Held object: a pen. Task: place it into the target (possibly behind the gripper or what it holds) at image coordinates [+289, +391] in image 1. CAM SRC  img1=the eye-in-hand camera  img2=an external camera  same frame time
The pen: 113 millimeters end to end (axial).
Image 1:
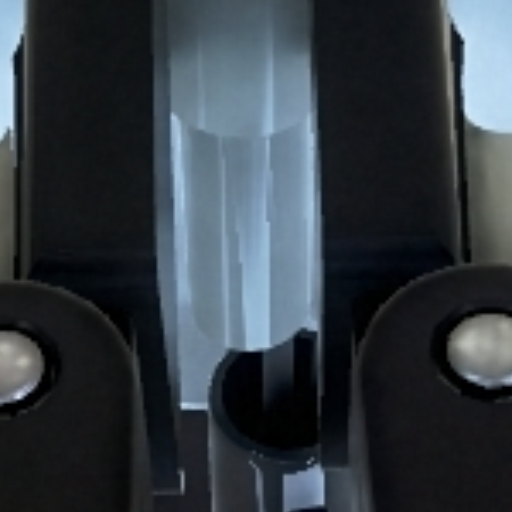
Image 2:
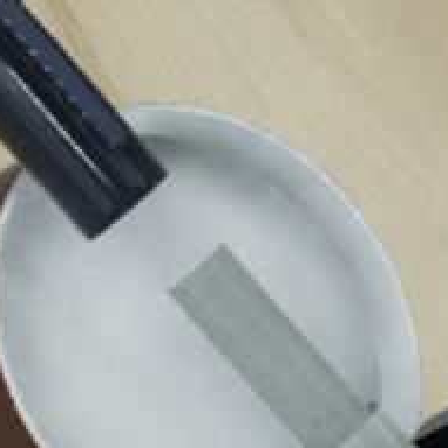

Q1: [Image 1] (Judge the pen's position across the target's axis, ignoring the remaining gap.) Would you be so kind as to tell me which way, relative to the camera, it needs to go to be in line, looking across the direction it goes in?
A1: Toward the camera
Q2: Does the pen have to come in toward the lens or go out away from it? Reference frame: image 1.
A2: in
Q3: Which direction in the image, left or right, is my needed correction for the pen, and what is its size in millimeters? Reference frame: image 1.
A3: Right, 2.9 mm
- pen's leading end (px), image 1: [249, 300]
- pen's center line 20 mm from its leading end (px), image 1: [245, 130]
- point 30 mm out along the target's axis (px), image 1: [289, 146]
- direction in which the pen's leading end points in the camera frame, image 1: [0.00, 0.60, 0.80]
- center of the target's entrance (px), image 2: [129, 208]
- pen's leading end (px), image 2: [193, 266]
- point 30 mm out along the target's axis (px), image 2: [296, 402]
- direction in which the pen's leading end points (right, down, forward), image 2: [-0.66, -0.75, -0.12]
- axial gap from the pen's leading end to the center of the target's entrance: 10.1 mm
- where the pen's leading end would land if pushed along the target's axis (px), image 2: [137, 201]
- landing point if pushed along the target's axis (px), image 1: [251, 376]
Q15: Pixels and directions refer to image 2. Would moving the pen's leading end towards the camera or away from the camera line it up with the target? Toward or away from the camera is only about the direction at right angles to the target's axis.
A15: towards
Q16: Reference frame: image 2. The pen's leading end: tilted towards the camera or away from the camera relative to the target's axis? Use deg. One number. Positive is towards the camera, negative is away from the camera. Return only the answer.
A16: 0
